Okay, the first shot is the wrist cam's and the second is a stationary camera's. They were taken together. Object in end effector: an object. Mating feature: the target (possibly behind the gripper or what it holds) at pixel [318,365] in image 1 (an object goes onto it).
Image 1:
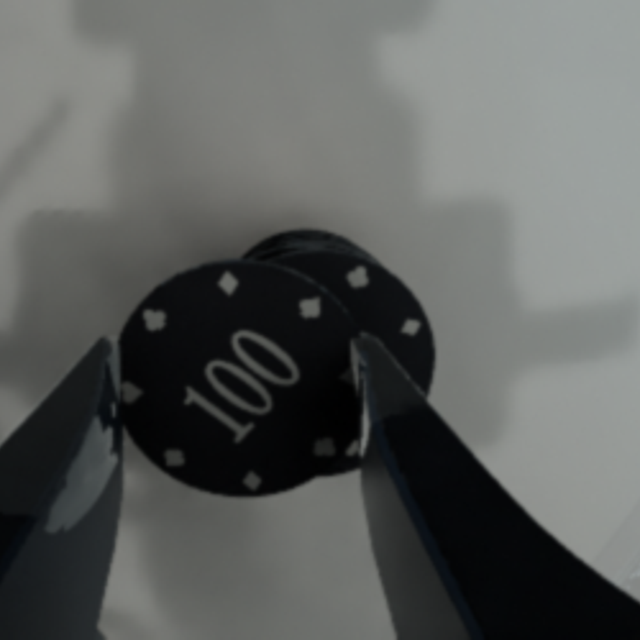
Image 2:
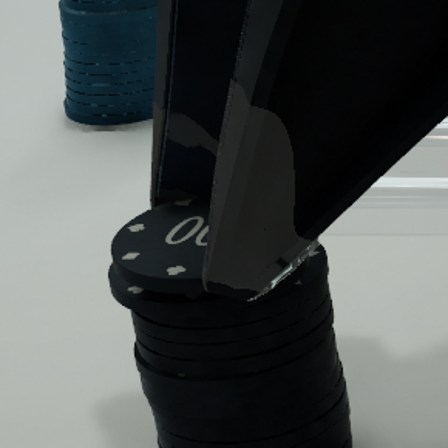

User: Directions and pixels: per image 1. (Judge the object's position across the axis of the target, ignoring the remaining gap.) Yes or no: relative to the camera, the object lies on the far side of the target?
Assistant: No
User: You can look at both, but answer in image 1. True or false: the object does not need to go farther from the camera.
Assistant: False
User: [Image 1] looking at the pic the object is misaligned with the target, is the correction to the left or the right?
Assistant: to the right
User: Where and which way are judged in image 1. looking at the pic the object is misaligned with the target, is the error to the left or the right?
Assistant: to the left
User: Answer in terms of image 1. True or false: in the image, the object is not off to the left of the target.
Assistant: False
